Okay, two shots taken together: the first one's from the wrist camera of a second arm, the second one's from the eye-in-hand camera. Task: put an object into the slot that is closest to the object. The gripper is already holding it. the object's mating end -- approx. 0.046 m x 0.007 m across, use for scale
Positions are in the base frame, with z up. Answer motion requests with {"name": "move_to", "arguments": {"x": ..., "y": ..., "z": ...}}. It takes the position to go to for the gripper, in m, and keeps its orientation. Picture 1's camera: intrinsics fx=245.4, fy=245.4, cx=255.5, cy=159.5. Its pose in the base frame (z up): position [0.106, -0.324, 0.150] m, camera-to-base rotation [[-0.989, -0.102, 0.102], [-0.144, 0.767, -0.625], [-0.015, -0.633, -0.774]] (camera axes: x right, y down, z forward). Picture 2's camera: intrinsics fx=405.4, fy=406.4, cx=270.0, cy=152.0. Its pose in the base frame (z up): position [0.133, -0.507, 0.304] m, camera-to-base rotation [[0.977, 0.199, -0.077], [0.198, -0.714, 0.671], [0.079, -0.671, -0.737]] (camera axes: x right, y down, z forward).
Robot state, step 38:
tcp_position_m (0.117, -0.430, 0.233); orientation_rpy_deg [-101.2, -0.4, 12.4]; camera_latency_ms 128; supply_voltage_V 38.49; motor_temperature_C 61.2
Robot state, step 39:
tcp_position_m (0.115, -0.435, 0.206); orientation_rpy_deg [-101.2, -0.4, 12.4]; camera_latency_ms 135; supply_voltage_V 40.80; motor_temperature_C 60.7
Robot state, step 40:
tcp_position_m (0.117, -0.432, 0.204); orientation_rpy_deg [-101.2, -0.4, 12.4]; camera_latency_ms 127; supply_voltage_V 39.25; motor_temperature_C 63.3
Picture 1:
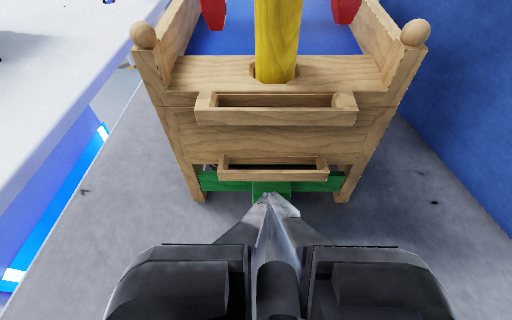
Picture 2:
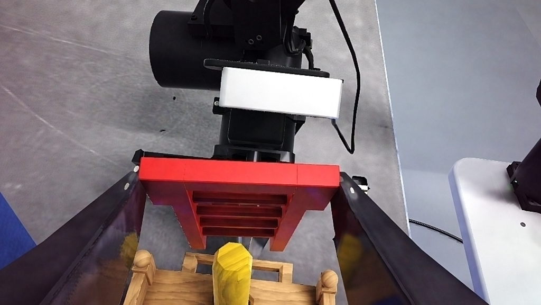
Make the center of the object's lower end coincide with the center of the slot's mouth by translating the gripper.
{"name": "move_to", "arguments": {"x": 0.117, "y": -0.432, "z": 0.178}}
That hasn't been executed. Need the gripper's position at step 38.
(0.117, -0.430, 0.233)
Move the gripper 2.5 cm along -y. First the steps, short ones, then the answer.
Now at (0.117, -0.432, 0.204)
Move by (0.000, -0.025, 0.000)
x: 0.117 + 0.000 = 0.117
y: -0.432 - 0.025 = -0.457
z: 0.204 + 0.000 = 0.204
So: {"name": "move_to", "arguments": {"x": 0.117, "y": -0.457, "z": 0.204}}
